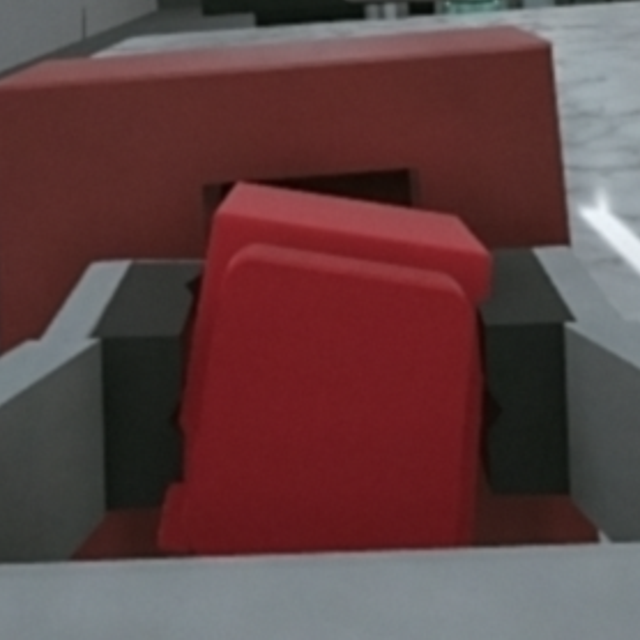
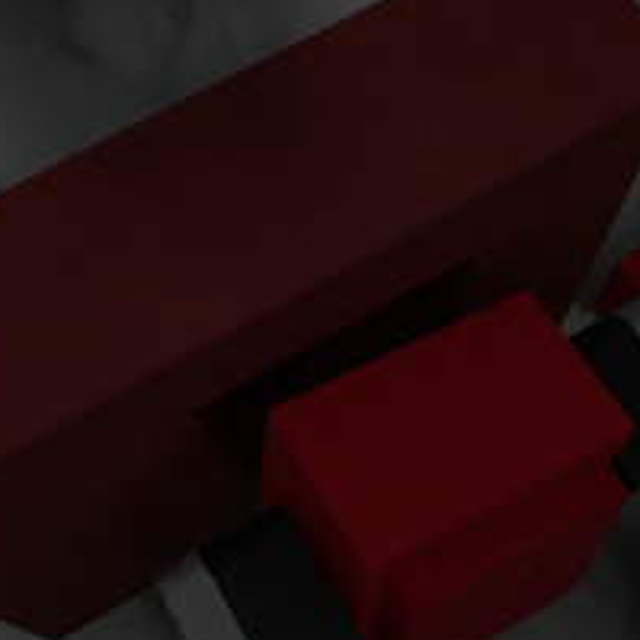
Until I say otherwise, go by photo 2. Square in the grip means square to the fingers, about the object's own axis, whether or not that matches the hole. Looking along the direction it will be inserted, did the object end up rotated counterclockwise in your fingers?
No

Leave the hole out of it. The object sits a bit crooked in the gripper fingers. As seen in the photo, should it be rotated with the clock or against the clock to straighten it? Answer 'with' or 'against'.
against

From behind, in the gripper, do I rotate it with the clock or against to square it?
against

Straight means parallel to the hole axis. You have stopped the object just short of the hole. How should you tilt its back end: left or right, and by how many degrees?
Left, 3°

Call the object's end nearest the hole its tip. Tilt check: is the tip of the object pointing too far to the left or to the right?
left

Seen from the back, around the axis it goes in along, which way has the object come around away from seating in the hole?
Clockwise

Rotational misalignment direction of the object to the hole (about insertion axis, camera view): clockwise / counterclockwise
clockwise

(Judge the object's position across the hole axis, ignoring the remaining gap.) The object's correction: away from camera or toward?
Toward the camera.

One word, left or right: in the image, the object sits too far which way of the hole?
right

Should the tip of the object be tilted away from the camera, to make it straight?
No

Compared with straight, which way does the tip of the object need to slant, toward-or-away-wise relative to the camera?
Toward the camera
